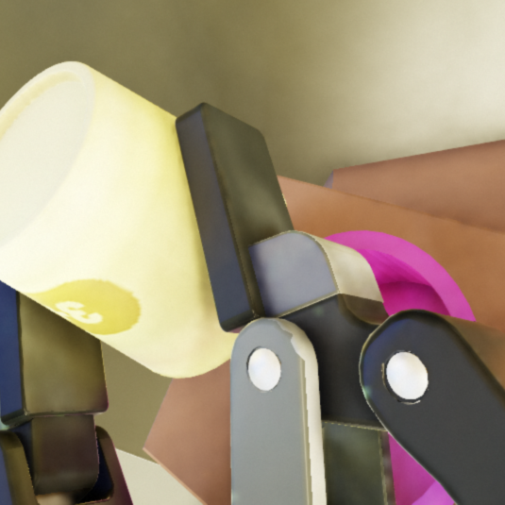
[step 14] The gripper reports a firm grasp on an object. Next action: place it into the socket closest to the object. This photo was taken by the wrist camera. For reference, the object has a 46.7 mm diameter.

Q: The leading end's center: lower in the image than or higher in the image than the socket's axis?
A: Higher
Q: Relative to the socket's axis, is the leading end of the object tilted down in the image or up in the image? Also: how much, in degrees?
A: Down, 1°
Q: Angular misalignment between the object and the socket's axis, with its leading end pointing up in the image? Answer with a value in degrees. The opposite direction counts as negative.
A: -1
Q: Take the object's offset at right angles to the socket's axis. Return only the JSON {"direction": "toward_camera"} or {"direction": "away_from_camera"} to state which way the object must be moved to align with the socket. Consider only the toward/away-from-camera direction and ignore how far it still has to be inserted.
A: {"direction": "toward_camera"}
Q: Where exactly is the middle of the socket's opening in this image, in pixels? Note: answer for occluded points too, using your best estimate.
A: (344, 370)
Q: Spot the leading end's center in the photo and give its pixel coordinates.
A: (199, 257)
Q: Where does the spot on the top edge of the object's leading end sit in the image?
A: (245, 159)
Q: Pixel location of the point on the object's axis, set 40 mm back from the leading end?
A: (57, 174)
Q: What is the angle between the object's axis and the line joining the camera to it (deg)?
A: 47°
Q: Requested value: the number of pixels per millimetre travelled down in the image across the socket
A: 5.2
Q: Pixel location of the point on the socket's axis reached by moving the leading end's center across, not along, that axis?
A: (260, 329)
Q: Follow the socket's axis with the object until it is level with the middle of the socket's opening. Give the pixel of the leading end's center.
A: (277, 300)
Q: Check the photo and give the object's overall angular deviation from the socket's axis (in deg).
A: 1°
